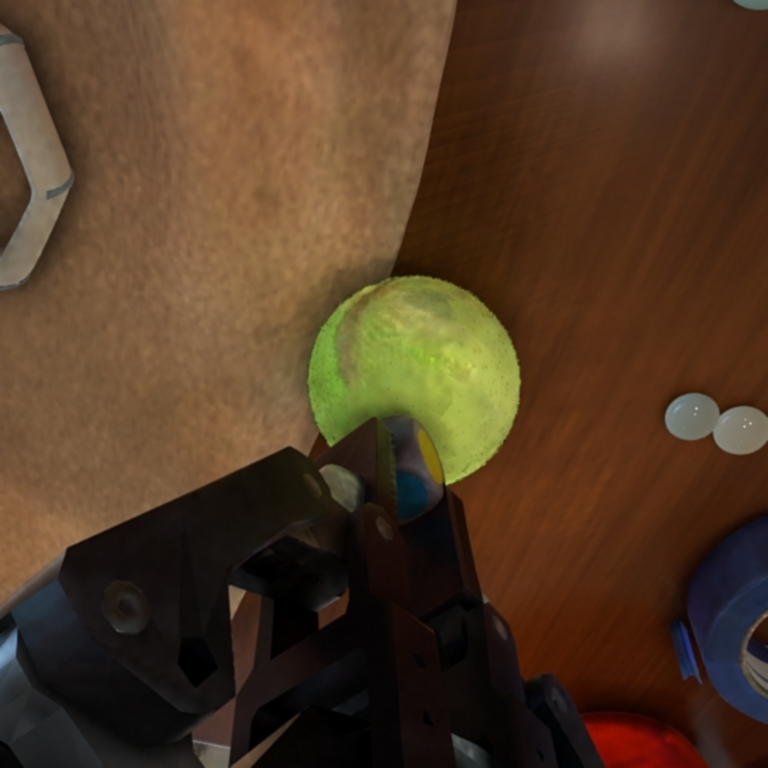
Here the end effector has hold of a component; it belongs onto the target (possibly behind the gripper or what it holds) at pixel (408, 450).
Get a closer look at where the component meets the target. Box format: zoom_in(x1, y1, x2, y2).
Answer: zoom_in(330, 360, 470, 500)
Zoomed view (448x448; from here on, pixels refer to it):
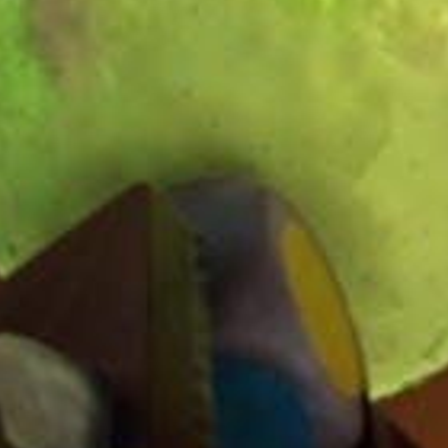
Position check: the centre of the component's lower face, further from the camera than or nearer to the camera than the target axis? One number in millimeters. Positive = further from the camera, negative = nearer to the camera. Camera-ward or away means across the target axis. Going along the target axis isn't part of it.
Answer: -2
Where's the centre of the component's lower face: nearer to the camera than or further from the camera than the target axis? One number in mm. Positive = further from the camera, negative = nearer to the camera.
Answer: -2
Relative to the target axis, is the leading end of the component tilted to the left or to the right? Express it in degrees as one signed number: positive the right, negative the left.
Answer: -0.7
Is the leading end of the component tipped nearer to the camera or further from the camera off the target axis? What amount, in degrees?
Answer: 0.8 deg further
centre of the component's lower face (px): (215, 272)
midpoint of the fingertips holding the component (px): (188, 380)
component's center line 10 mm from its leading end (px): (211, 351)
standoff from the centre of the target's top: 1 mm
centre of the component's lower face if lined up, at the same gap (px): (249, 296)
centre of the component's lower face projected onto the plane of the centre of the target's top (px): (216, 264)
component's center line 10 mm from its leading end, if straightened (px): (209, 352)
